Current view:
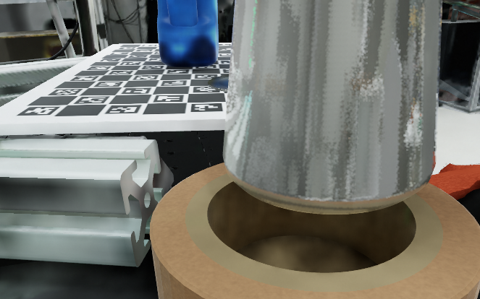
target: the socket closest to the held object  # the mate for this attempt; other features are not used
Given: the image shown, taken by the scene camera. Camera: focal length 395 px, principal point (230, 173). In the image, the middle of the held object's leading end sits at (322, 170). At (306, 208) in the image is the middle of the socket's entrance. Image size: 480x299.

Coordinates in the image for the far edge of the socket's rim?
(310, 168)
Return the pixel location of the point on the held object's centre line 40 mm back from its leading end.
(327, 41)
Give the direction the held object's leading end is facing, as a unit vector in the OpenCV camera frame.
[0.06, 0.90, 0.43]
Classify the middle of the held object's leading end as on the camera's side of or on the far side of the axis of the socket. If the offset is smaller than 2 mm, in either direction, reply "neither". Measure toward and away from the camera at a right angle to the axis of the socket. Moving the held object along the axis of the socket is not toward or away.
Far side
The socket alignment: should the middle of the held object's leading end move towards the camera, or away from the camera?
Towards
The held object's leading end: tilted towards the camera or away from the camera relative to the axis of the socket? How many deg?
Away, 1°
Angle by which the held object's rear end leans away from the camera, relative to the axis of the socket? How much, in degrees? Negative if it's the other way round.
-1
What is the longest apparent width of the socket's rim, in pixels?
209 px
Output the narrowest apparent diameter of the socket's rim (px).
103 px
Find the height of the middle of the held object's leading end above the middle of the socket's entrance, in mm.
11.0 mm
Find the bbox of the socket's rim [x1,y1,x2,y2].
[207, 168, 416, 272]
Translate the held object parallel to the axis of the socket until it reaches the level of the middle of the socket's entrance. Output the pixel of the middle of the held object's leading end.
(320, 200)
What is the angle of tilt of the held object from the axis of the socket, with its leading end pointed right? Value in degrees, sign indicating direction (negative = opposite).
1
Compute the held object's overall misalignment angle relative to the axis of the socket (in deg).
2°
